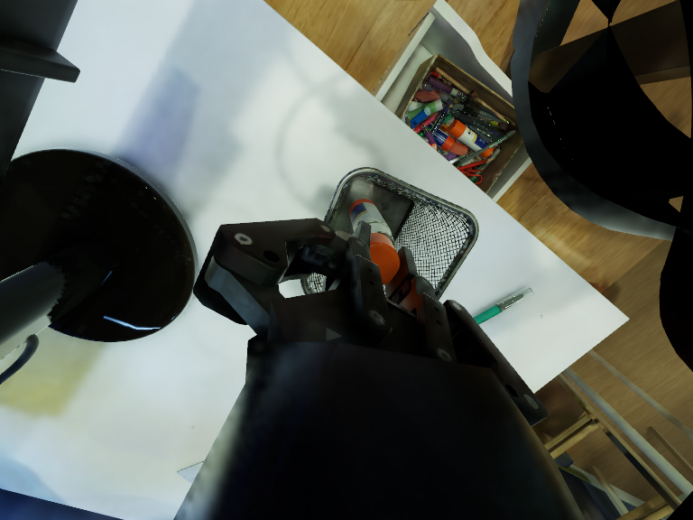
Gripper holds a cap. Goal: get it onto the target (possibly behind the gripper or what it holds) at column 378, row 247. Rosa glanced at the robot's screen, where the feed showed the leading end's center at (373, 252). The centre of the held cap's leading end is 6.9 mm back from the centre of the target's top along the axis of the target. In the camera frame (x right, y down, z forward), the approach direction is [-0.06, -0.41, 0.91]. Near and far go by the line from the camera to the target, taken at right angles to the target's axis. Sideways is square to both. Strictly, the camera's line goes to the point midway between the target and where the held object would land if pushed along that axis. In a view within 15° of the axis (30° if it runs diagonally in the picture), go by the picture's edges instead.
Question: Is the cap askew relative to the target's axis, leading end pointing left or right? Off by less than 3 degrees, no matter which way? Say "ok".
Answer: ok
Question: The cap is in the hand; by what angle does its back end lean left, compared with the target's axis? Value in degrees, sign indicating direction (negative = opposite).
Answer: 1
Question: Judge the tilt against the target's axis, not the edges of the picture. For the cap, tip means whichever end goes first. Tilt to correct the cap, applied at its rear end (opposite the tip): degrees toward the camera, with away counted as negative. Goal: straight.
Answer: -7°
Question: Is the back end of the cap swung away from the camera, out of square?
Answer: No
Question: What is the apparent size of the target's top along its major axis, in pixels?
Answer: 35 px
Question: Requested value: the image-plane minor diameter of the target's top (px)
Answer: 31 px
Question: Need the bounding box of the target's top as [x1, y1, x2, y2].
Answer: [360, 231, 395, 263]
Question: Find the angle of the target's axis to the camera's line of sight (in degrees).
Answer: 24 degrees
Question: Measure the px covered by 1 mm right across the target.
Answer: 1.5
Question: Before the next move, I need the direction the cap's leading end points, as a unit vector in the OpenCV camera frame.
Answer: [0.01, -0.31, 0.95]
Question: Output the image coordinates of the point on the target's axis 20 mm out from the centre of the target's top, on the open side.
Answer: (383, 259)
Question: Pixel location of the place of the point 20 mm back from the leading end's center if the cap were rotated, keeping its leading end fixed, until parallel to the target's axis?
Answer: (378, 265)
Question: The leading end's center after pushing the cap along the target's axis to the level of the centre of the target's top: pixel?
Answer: (372, 248)
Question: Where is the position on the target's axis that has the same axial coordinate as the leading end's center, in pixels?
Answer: (379, 251)
